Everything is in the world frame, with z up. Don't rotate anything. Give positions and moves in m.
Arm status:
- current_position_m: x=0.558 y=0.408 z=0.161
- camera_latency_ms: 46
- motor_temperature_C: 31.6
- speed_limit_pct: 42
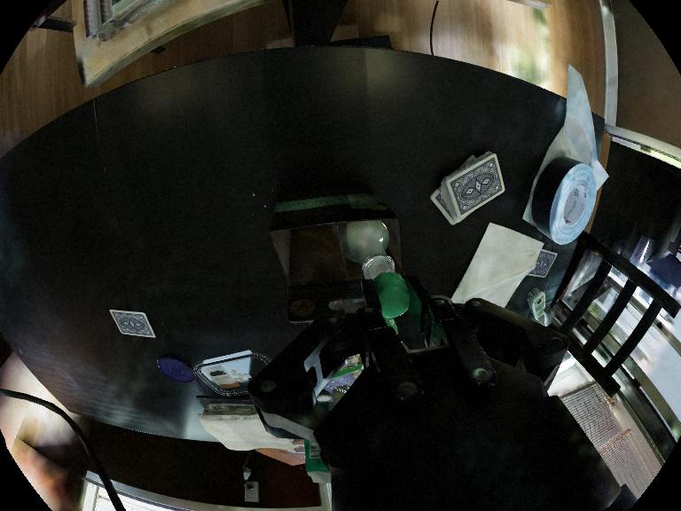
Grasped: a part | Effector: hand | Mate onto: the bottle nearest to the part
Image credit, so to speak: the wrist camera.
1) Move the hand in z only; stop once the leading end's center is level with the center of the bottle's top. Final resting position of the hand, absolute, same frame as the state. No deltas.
x=0.558 y=0.408 z=0.148
